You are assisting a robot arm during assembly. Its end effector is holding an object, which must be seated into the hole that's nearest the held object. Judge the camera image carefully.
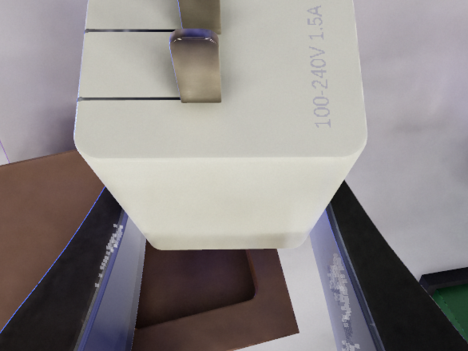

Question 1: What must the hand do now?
Turn the object 13 degrees counterclockwise, as seen from its rear end. Move the object 14.1 mm left and 16.5 mm toward the bottom of the picture. Then guide it straight in.
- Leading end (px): (227, 193)
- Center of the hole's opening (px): (182, 263)
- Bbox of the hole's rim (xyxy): [104, 200, 261, 333]
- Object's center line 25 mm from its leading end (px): (225, 161)
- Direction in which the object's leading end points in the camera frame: [-0.03, 0.32, 0.95]
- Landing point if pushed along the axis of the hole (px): (226, 214)
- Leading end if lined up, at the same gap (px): (174, 251)
